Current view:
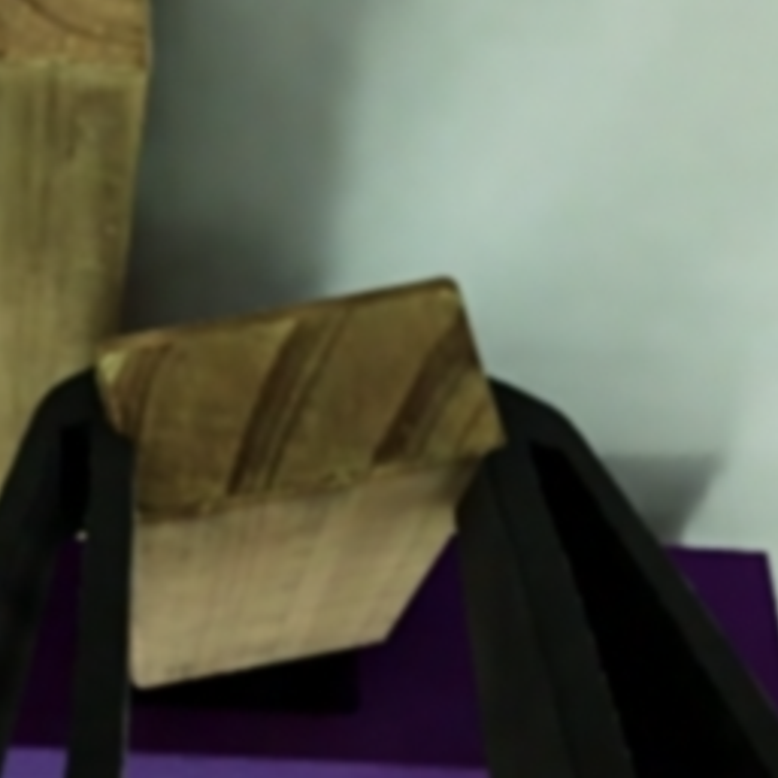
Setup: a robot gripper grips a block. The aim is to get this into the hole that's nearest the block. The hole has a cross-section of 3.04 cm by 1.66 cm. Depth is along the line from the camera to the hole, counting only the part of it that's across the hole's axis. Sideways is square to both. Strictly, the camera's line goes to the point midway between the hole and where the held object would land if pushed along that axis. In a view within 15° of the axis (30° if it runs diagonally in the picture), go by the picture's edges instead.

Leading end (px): (245, 601)
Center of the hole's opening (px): (229, 642)
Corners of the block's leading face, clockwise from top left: (105, 561), (353, 513), (387, 642), (132, 692)
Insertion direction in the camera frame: [-0.08, 0.43, 0.90]
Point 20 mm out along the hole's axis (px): (259, 571)
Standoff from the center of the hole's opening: 5.4 mm
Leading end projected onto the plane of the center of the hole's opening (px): (237, 619)
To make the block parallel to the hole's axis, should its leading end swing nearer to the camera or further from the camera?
Nearer
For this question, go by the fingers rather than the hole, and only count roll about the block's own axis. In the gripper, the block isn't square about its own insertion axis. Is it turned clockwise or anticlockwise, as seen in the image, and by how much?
anticlockwise, 13°
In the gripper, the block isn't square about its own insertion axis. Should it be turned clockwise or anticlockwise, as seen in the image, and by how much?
clockwise, 13°
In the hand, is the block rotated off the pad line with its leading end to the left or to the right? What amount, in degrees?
0°
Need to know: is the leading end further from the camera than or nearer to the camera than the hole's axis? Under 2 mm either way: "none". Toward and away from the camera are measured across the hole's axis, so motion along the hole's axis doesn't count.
Further
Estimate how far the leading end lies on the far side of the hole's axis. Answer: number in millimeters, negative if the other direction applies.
3.1
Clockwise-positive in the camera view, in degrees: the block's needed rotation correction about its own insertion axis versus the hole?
12°
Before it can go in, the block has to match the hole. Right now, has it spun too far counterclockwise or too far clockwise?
counterclockwise
